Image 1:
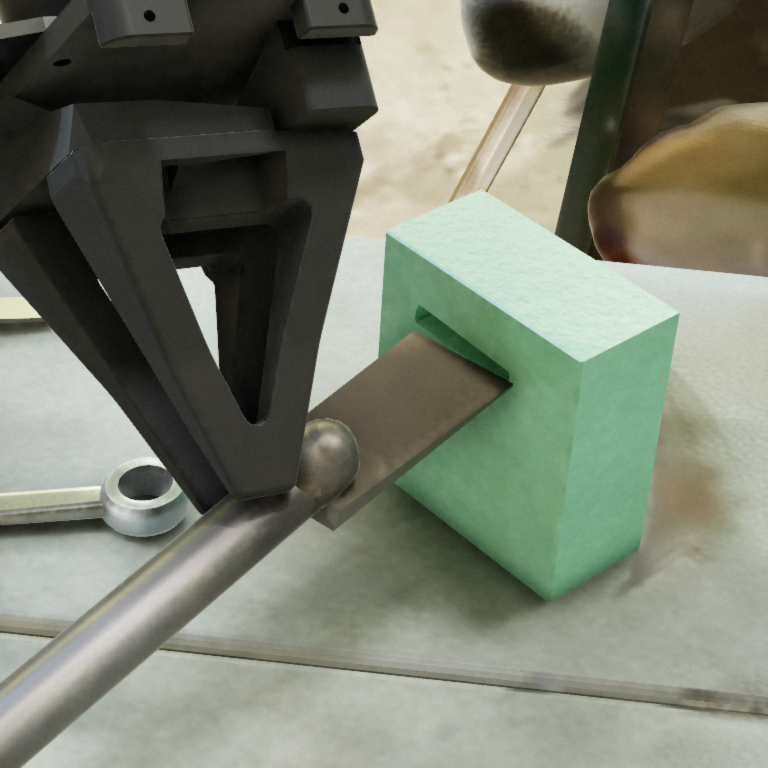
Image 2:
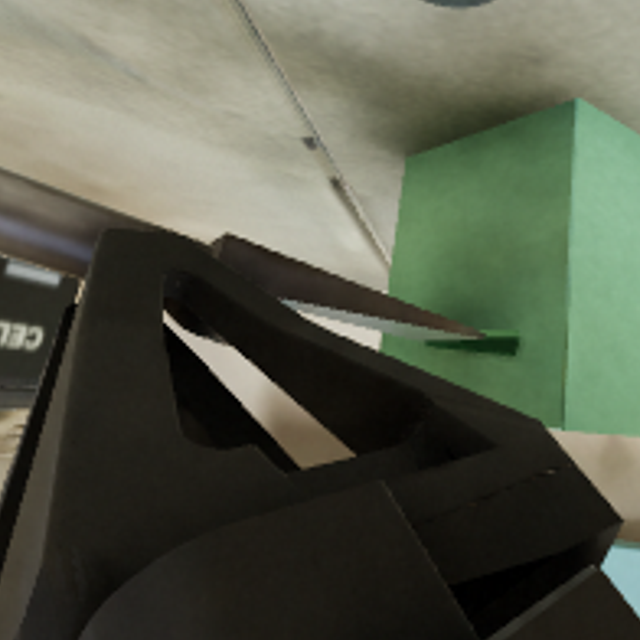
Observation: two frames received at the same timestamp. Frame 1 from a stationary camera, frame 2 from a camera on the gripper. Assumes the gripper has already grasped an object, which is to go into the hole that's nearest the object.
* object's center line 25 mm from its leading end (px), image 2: (357, 308)
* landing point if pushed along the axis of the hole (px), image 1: (472, 353)
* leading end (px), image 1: (462, 357)
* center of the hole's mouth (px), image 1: (461, 344)
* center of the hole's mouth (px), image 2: (468, 342)

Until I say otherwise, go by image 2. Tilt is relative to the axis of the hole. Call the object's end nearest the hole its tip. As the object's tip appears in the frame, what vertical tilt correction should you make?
Tip tilted up

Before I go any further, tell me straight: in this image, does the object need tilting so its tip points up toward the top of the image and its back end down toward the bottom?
Yes
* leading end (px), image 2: (448, 338)
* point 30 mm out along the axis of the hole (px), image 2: (365, 322)
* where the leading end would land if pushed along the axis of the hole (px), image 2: (458, 340)

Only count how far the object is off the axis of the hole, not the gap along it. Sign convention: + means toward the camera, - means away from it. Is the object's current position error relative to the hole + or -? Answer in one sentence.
The error is -.

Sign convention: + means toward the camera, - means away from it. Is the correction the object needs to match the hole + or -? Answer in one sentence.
The correction is +.
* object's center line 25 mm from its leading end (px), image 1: (395, 413)
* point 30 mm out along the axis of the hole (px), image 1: (367, 389)

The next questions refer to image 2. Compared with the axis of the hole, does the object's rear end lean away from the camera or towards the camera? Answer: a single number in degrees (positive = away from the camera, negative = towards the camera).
9

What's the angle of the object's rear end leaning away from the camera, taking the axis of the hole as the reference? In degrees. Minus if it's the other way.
9

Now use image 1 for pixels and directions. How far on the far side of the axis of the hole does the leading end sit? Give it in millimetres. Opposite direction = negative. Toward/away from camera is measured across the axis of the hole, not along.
-2

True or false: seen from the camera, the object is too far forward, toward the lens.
True

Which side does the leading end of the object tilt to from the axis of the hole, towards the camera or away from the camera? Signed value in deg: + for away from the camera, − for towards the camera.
1
